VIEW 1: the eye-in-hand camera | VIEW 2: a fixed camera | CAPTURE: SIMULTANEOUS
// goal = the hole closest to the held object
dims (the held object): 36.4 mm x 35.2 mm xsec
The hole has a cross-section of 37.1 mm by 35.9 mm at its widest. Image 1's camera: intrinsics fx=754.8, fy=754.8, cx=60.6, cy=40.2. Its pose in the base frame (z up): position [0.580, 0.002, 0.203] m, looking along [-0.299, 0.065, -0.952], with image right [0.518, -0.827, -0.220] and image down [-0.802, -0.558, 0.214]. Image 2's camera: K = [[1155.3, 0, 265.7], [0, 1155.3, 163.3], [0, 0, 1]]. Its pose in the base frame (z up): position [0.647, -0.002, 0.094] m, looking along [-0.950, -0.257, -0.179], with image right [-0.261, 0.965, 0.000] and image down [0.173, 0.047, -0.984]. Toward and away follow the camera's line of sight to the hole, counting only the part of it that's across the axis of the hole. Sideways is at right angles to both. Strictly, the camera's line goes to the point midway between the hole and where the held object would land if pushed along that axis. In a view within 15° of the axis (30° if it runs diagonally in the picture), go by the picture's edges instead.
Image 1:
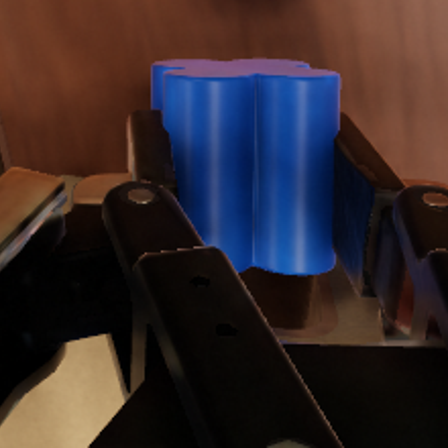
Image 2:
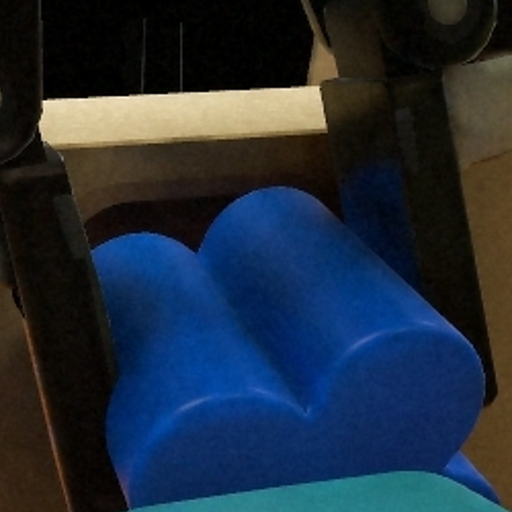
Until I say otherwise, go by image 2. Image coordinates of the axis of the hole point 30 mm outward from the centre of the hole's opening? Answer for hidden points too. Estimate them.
x=254, y=413
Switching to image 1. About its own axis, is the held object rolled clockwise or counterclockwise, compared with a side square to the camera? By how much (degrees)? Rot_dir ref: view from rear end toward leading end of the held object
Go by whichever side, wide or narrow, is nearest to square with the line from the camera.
16.0° counterclockwise
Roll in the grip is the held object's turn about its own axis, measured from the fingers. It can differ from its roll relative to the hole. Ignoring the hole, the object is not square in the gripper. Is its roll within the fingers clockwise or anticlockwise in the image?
Anticlockwise
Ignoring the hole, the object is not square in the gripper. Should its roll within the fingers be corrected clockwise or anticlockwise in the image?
Clockwise
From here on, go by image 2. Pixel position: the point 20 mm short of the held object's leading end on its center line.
x=266, y=413
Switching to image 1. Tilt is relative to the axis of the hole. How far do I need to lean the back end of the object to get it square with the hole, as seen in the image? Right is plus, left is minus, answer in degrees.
5.4°
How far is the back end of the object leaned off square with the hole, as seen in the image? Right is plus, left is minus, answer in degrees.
-5.4°
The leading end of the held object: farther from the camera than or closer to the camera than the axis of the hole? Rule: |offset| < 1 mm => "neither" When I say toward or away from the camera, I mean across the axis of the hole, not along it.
Closer
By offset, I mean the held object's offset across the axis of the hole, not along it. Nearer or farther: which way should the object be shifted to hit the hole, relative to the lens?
Farther
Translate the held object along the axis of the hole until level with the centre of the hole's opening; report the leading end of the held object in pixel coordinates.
x=233, y=279
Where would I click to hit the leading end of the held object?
x=237, y=246
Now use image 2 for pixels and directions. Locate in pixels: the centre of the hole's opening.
x=203, y=328
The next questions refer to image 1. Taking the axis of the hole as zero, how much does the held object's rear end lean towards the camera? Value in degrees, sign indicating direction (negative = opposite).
-7.9
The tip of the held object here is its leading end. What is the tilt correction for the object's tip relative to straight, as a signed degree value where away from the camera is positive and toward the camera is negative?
+7.9°
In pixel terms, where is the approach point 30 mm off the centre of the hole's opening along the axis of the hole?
x=248, y=150
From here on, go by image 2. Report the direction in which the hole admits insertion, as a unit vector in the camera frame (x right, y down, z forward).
[-0.24, -0.17, 0.96]
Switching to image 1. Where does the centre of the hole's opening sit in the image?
x=234, y=275
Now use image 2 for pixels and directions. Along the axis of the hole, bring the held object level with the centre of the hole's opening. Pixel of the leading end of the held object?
x=204, y=315
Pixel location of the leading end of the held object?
x=216, y=334
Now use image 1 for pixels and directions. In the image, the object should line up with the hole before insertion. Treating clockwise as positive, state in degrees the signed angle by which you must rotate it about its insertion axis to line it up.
+13.8°
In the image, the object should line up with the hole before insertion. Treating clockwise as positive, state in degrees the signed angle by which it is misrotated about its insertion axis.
-13.8°
